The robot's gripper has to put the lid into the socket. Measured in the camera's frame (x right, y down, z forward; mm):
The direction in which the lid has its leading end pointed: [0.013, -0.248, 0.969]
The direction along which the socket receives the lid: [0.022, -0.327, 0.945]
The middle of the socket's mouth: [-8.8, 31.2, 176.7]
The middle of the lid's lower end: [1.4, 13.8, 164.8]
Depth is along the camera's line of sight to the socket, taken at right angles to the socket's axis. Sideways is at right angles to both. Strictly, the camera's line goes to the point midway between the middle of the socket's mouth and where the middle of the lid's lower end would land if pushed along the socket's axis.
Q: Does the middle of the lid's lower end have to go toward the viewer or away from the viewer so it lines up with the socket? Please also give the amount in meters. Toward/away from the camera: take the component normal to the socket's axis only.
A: Away, 0.0212 m

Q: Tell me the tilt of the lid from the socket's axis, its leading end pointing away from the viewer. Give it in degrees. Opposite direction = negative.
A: 4.7

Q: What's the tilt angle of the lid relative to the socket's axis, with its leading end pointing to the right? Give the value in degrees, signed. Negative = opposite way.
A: -0.1

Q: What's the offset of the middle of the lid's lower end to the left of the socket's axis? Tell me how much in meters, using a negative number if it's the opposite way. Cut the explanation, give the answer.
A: -0.0084
